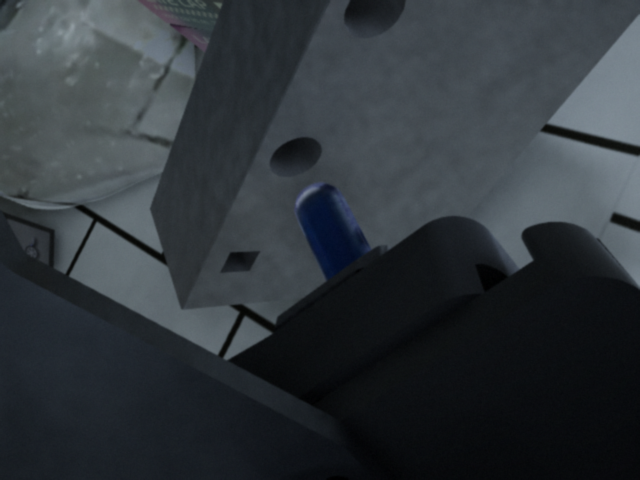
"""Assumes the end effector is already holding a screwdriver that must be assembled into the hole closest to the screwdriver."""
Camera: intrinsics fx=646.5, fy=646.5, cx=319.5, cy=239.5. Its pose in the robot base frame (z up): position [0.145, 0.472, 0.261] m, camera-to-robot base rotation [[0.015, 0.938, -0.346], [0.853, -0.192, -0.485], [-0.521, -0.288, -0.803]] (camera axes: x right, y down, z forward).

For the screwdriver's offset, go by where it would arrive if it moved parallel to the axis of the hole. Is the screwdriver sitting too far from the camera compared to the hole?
Yes
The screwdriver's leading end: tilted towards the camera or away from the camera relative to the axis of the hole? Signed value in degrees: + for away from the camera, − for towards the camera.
+1.1
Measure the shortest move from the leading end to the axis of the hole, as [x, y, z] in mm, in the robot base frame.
[-0.3, 0.7, 2.0]
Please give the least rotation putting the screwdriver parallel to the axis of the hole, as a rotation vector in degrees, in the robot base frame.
[0, 1, 0]
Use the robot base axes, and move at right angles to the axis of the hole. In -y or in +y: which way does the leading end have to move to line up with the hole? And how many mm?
0.7 mm +y
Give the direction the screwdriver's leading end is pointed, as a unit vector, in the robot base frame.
[-0.91, -0.42, -0.02]
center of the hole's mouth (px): (295, 157)
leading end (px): (312, 192)
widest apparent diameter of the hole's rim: 55 px
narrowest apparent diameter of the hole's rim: 35 px
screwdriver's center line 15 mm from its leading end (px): (332, 232)
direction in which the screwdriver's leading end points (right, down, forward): [-0.36, -0.76, 0.53]
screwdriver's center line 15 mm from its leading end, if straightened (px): (332, 233)
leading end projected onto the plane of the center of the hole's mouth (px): (297, 161)
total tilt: 1.1°
